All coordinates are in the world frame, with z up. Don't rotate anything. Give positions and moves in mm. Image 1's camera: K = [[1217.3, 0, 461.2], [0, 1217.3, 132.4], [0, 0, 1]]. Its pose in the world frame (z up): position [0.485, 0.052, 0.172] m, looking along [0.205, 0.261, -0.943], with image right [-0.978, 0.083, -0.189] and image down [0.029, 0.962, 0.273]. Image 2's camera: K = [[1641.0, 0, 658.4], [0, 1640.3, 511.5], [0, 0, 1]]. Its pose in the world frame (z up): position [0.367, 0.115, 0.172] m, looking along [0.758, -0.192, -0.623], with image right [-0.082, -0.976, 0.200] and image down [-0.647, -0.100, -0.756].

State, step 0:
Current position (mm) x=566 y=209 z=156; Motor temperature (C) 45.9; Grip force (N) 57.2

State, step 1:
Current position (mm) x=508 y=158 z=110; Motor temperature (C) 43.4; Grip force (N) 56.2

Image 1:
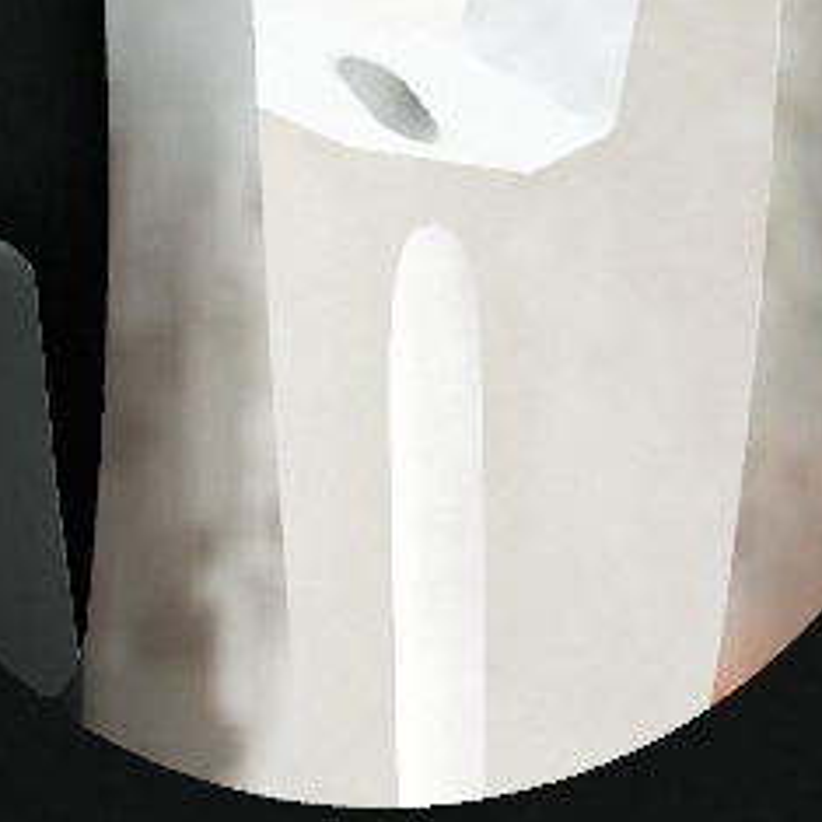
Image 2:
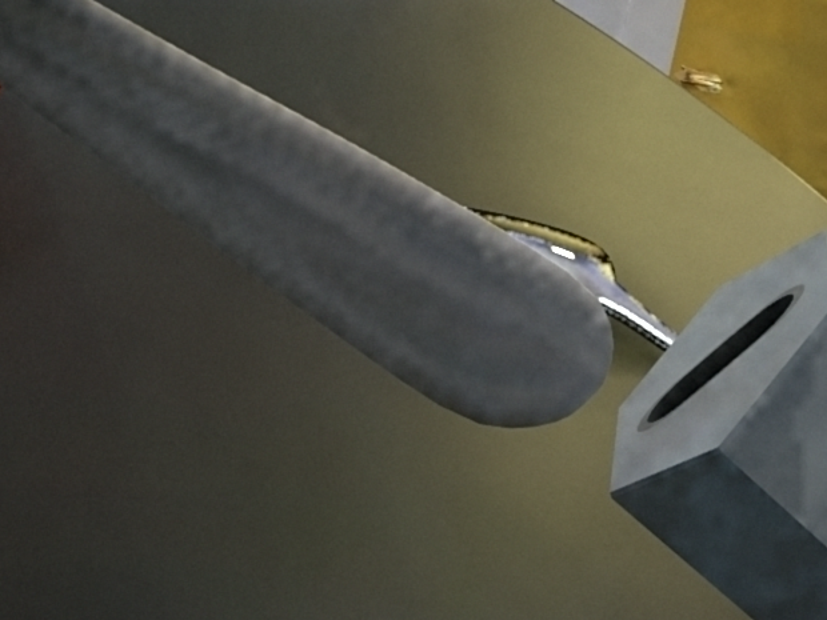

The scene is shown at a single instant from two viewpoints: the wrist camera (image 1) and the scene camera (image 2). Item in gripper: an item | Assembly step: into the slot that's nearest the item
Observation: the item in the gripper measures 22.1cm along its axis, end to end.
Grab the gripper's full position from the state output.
x=508 y=158 z=110
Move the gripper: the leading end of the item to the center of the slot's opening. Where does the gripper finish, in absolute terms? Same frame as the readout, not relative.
x=510 y=145 z=116
